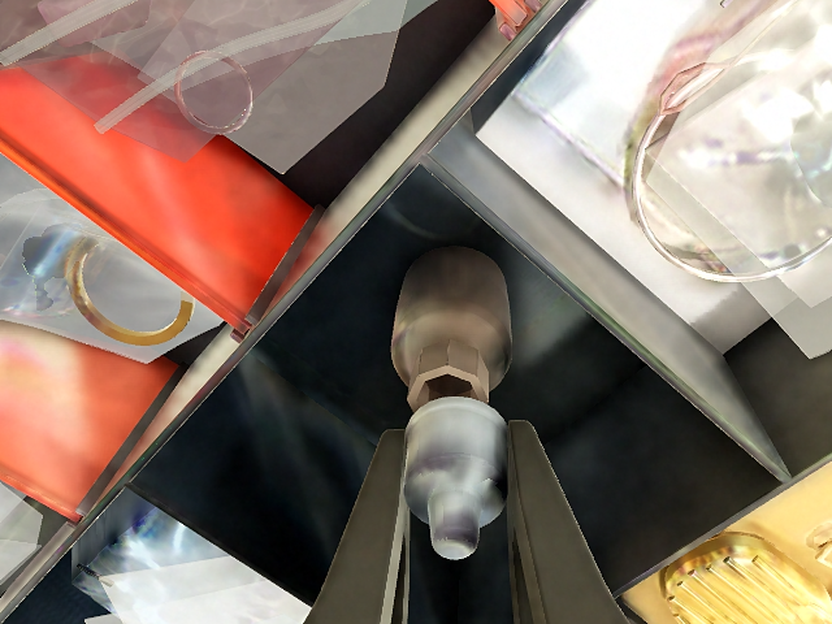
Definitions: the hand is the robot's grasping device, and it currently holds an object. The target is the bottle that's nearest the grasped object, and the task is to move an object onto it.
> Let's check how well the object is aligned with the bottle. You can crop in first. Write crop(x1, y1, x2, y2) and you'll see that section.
crop(330, 314, 640, 624)
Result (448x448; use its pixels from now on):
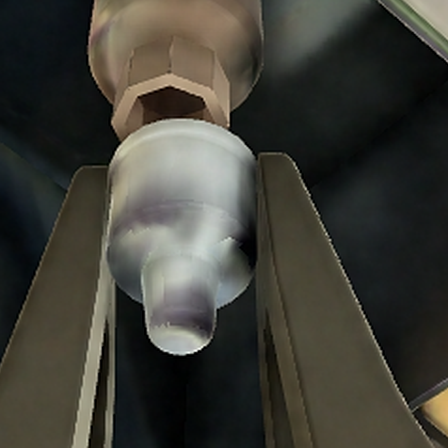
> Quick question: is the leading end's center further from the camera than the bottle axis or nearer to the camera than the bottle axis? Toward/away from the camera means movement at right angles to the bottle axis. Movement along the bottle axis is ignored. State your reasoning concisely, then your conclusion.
Leading end at (185, 176), bottle at (169, 124)
Gap along the axis ≈ 1.2 mm
Pushed straight on, it lands at (185, 169)
Its miss has a component of 44.0 px further from the camera
Scale that way ≈ 7.42 px/mm
Offset = 44.0 / 7.42 = 5.9 mm
Answer: further
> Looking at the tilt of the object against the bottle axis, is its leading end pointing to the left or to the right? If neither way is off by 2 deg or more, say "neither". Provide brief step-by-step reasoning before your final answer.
Leading end at (185, 176)
20 mm back along its center line: (181, 322)
If it were straight, that would be at (178, 307)
The difference has a component of 4.5 px to the right
At about 10.68 px/mm, that's 4.5 / 10.68 = 0.4 mm
Its back end leans asin(0.4 / 20) = 1° that way, so its leading end points to the left
Answer: neither
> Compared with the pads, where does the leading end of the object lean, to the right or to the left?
right
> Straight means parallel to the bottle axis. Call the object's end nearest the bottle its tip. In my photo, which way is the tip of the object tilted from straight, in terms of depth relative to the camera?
Toward the camera
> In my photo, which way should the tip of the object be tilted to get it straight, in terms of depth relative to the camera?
Away from the camera
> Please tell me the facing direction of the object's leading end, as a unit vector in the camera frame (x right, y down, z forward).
[0.07, -0.55, 0.83]
